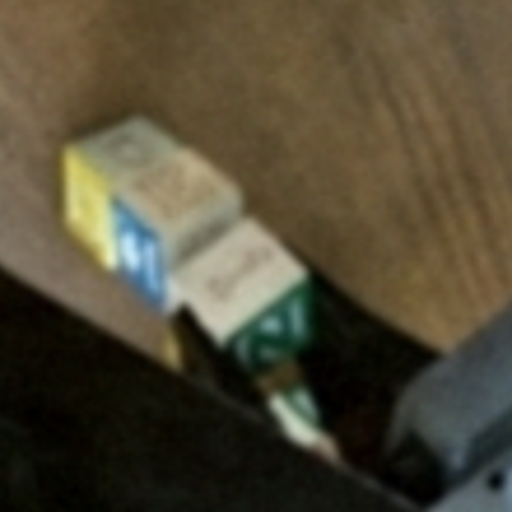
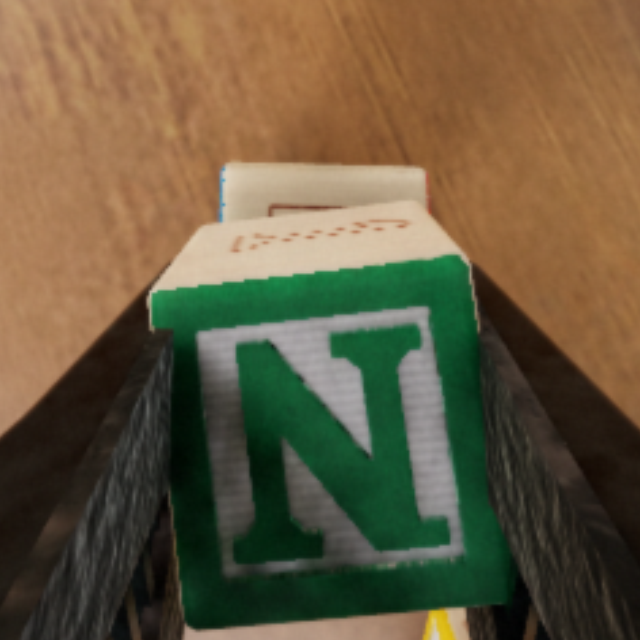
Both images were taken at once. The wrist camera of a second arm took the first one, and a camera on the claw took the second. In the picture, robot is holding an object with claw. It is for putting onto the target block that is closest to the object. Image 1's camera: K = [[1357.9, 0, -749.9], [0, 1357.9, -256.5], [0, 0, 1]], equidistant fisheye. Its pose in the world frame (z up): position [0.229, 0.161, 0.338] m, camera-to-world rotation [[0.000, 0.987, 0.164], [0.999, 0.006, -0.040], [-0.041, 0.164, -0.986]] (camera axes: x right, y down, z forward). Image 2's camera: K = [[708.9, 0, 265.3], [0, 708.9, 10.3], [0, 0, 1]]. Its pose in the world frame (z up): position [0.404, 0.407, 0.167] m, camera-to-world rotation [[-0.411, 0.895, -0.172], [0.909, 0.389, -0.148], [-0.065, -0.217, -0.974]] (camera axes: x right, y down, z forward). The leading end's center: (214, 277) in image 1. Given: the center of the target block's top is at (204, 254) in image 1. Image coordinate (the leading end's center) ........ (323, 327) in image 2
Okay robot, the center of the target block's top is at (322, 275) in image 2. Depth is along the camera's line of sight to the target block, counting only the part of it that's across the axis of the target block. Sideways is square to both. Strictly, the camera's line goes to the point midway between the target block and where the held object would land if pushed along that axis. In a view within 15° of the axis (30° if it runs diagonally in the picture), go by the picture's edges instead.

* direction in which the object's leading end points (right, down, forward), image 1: [-0.01, -0.27, 0.96]
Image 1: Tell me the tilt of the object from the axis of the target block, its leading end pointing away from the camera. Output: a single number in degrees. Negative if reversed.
-5.9
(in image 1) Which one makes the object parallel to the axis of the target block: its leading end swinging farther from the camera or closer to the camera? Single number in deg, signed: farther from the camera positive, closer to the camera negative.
5.9
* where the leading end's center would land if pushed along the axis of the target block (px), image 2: (322, 320)
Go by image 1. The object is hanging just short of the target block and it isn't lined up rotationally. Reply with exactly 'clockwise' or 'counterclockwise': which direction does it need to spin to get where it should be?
clockwise
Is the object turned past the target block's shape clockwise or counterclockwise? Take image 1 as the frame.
counterclockwise
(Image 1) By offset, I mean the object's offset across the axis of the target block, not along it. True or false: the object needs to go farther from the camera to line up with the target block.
False
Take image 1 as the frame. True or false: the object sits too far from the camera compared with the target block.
True
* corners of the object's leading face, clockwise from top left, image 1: (165, 274), (250, 212), (259, 278), (177, 338)
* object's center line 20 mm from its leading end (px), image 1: (251, 317)
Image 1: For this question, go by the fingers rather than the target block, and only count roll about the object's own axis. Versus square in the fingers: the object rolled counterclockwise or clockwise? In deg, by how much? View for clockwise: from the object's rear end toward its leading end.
7.4° counterclockwise
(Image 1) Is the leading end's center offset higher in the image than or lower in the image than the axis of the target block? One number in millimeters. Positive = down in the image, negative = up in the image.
2.9
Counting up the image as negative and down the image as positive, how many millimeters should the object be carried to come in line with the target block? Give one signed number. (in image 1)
-2.9 mm
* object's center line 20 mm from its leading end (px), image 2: (325, 394)
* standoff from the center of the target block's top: 4.6 mm
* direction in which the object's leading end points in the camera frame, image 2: [0.07, 0.10, 0.99]
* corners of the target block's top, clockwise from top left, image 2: (219, 162), (430, 167), (436, 398), (210, 388)
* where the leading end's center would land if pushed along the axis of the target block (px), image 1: (205, 269)
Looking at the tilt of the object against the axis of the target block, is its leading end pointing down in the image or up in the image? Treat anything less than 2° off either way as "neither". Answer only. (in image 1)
up
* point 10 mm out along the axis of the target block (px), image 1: (223, 270)
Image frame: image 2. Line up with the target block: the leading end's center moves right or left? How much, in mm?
0.1 mm right
